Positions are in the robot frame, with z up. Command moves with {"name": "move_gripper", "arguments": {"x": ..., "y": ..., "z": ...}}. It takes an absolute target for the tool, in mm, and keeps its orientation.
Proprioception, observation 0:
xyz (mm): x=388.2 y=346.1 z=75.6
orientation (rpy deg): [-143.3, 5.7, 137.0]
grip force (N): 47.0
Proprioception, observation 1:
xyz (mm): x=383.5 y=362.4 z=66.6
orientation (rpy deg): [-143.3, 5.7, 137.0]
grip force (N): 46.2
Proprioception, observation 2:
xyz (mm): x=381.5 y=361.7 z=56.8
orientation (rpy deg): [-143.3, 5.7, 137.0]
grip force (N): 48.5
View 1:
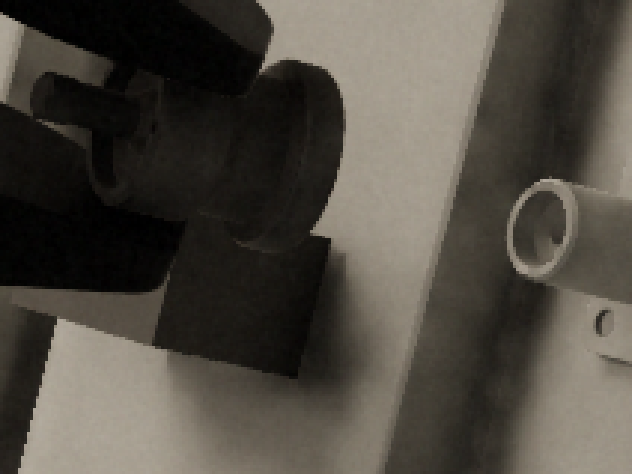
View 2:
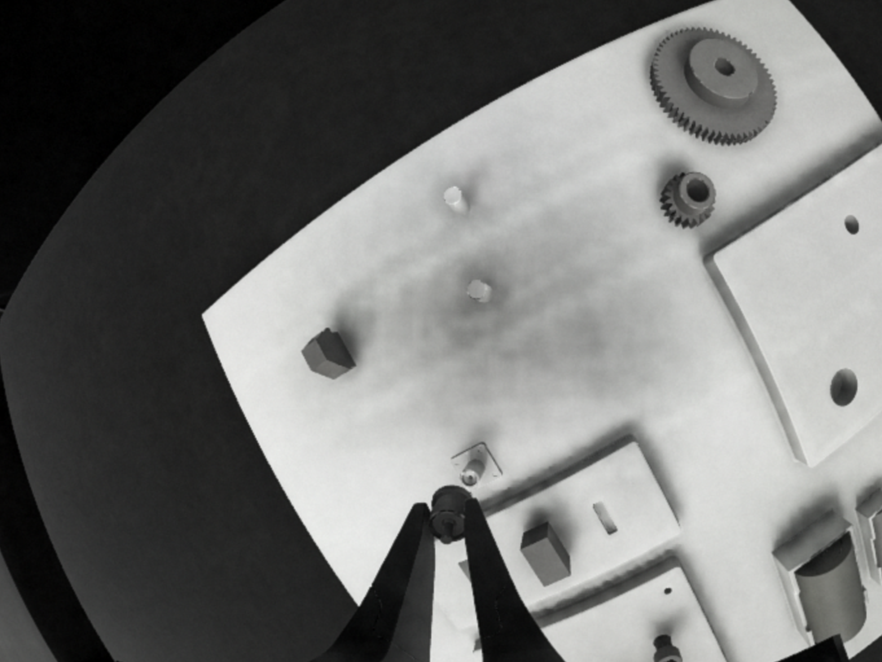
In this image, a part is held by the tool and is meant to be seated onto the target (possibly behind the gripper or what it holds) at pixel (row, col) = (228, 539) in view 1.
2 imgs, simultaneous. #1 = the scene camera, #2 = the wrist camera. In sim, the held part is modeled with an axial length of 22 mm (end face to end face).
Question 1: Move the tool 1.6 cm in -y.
{"name": "move_gripper", "arguments": {"x": 381.5, "y": 345.7, "z": 56.8}}
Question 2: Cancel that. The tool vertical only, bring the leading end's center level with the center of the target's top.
{"name": "move_gripper", "arguments": {"x": 381.5, "y": 361.7, "z": 31.2}}
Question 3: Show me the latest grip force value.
48.5 N
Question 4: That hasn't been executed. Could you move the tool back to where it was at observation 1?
{"name": "move_gripper", "arguments": {"x": 383.5, "y": 362.4, "z": 66.6}}
